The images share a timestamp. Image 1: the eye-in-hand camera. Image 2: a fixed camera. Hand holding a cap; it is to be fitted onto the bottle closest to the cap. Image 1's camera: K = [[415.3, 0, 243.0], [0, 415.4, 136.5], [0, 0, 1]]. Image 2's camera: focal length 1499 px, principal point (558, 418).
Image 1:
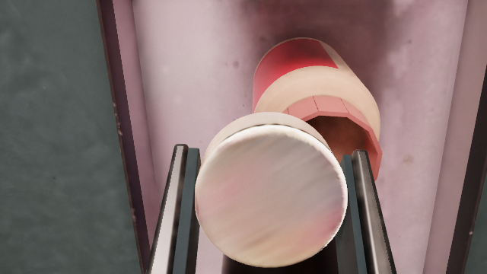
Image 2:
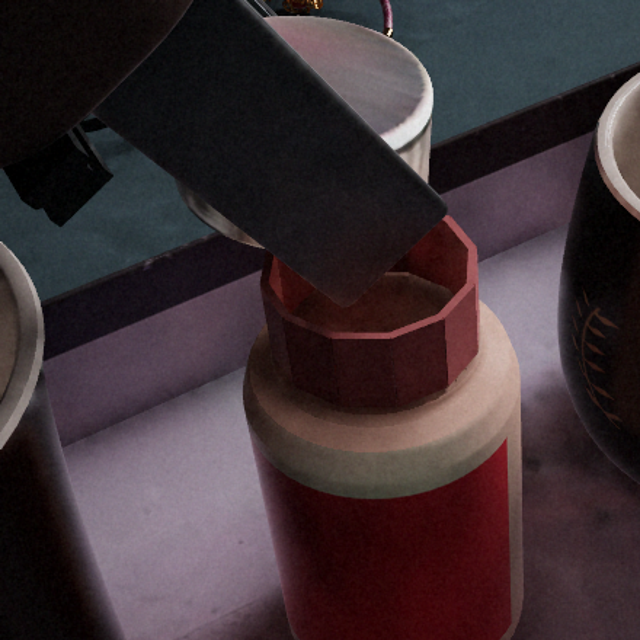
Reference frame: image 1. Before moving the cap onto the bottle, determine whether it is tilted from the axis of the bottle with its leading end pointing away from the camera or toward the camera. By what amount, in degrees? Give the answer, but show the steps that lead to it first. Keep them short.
If it were straight, the cap would be seen about 29° from end-on
It's seen about 23° from end-on
Its rear end leans 29 - 23 = 6° toward the camera, so its leading end points away from the camera
Answer: Away, 6°

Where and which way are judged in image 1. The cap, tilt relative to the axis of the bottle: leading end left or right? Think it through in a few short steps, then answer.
Leading end at (267, 175)
10 mm back along its center line: (269, 189)
If it were straight, that would be at (268, 192)
The difference has a component of 1.5 px right
At about 3.5 px/mm, that's 1.5 / 3.5 = 0.4 mm
Its rear end leans asin(0.4 / 10) = 2° that way, so its leading end points left
Answer: Left

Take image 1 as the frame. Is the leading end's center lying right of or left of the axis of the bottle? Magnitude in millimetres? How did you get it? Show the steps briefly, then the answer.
Leading end at (267, 175), bottle at (326, 162)
Gap along the axis ≈ 6.0 mm
Pushed straight on, it lands at (267, 166)
Its miss has a component of 58.7 px left
Scale that way ≈ 3.15 px/mm
Offset = 58.7 / 3.15 = 18.6 mm
Answer: Left, 18.6 mm
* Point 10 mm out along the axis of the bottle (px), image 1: (331, 178)
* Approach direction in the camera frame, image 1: [0.03, -0.40, 0.92]
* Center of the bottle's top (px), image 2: (369, 265)
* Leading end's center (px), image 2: (302, 179)
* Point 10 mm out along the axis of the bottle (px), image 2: (364, 217)
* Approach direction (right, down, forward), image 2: [-0.01, 0.69, 0.72]
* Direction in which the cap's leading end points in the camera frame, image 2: [-0.11, 0.72, 0.69]
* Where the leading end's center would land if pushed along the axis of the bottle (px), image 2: (307, 208)
